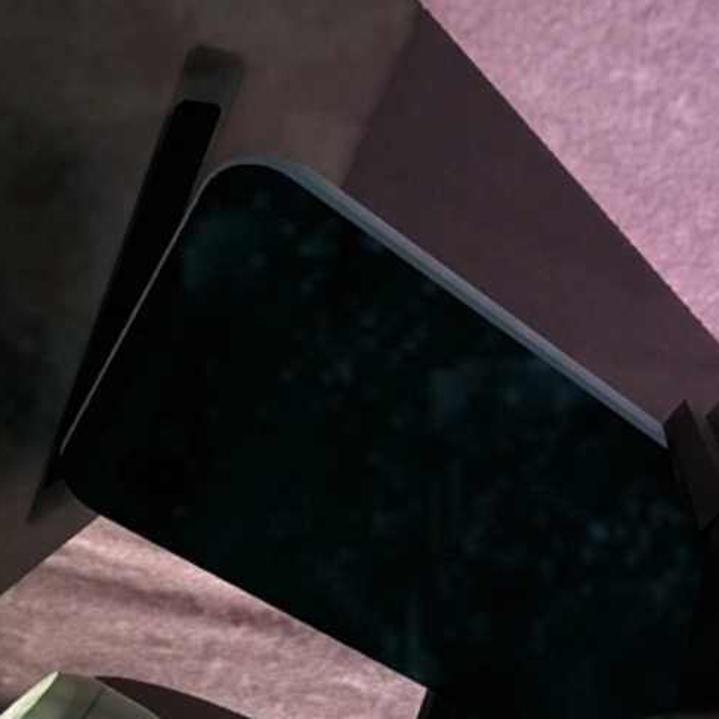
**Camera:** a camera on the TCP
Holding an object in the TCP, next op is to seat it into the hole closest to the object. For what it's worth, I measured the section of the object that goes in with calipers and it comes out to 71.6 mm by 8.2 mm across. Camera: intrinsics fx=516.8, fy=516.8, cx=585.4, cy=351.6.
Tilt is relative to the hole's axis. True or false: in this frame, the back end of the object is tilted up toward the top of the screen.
False
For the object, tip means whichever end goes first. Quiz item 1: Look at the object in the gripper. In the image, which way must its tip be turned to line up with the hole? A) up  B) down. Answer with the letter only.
B
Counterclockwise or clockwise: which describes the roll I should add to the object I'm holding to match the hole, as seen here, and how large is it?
Counterclockwise, 1.9°.
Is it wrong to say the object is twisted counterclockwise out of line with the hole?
Yes
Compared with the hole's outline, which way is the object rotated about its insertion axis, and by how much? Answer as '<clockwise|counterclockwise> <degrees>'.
clockwise 1.9
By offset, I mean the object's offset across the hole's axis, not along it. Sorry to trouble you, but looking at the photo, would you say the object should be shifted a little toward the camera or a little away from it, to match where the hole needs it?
away
